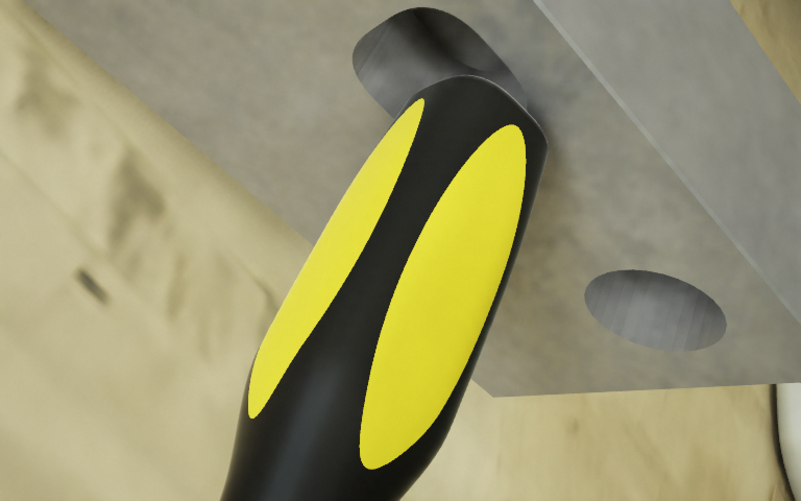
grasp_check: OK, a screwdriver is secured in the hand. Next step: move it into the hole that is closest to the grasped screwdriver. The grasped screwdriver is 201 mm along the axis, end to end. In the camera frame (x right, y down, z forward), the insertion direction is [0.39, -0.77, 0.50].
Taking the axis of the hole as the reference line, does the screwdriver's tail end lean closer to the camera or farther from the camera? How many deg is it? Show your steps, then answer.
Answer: Leading end at x=482, y=115
50 mm back along its center line: x=355, y=381
If it were straight, that would be at x=356, y=368
The difference has a component of 12.9 px farther from the camera
At about 2.57 px/mm, that's 12.9 / 2.57 = 5.0 mm
Its tail end leans asin(5.0 / 50) = 6° that way, so its leading end points closer to the camera
So: farther, 6°
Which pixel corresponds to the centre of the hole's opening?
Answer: x=437, y=85
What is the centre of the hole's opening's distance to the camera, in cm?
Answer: 13.5 cm
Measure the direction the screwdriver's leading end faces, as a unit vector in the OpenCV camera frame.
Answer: [0.40, -0.82, 0.41]
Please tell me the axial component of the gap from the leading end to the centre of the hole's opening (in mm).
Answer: 1.7 mm
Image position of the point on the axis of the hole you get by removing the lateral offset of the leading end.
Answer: x=433, y=91
